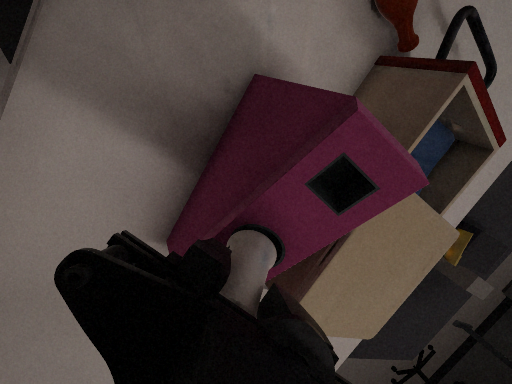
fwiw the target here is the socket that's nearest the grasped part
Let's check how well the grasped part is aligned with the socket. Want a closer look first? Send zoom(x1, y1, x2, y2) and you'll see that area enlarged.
zoom(190, 200, 350, 360)
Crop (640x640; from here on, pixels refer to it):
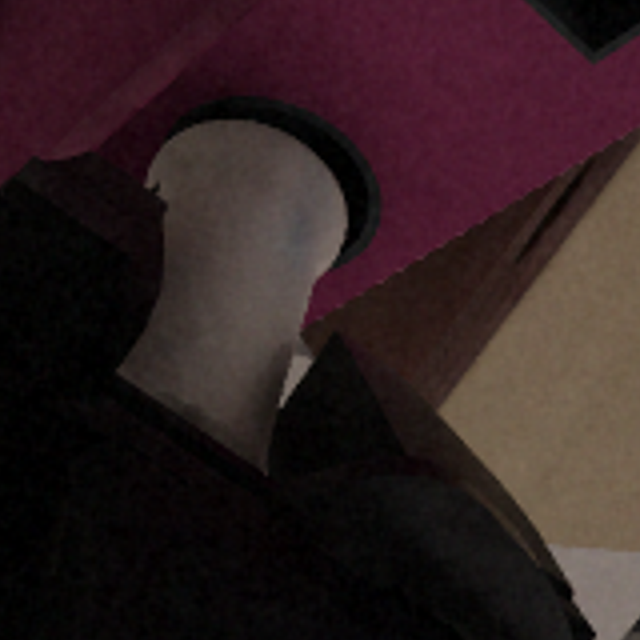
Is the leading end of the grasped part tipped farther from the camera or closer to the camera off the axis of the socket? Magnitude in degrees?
Farther, 5.7°
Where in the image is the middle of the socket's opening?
[267, 189]
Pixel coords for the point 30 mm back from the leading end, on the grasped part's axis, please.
[187, 356]
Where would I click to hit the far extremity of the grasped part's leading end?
[217, 275]
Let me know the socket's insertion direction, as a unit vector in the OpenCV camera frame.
[0.27, -0.49, 0.83]
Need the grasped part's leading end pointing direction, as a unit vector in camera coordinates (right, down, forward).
[0.22, -0.42, 0.88]
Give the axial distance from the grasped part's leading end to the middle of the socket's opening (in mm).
4.2 mm
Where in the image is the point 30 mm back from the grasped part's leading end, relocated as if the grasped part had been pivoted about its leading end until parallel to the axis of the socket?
[177, 370]
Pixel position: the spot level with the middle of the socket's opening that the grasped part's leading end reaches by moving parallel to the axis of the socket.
[254, 184]
